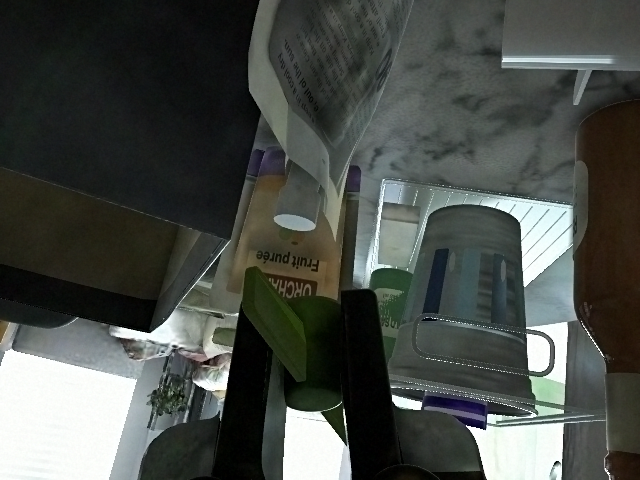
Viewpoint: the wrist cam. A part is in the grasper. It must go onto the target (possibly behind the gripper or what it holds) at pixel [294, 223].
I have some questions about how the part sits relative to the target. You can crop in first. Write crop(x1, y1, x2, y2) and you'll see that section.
crop(190, 160, 450, 420)
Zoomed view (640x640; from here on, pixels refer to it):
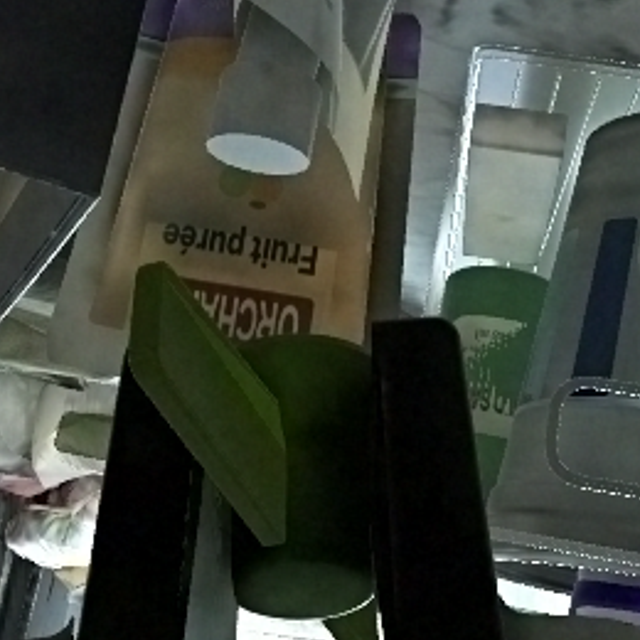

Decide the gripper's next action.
Swing the part's rear end 9° left and 22° farther from the camera, pivoting on its leading end. Move the part 7.4 mm left. Then push it straight on.
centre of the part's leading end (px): [297, 374]
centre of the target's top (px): [257, 155]
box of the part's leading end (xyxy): [200, 319, 392, 424]
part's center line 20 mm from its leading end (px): [299, 587]
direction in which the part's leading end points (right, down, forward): [-0.02, -0.76, 0.65]
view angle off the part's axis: 57°
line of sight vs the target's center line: 70°
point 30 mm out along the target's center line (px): [190, 474]

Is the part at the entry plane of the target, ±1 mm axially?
no
